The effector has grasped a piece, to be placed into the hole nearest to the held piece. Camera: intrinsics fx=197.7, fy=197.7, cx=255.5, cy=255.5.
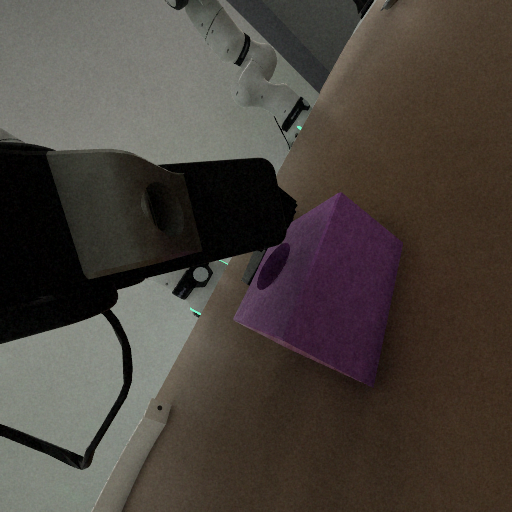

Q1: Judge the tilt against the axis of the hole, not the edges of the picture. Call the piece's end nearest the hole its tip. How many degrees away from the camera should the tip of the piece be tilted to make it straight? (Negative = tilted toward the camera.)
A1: -5°
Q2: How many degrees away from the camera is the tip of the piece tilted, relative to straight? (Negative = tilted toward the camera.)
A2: 5°
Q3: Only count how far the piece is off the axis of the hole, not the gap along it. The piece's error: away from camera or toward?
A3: Toward the camera.
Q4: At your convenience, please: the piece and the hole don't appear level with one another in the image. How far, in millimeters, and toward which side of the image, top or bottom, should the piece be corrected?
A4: Toward the bottom, 12.6 mm
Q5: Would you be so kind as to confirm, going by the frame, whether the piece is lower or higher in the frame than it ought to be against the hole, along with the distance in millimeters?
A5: Higher, 12.6 mm
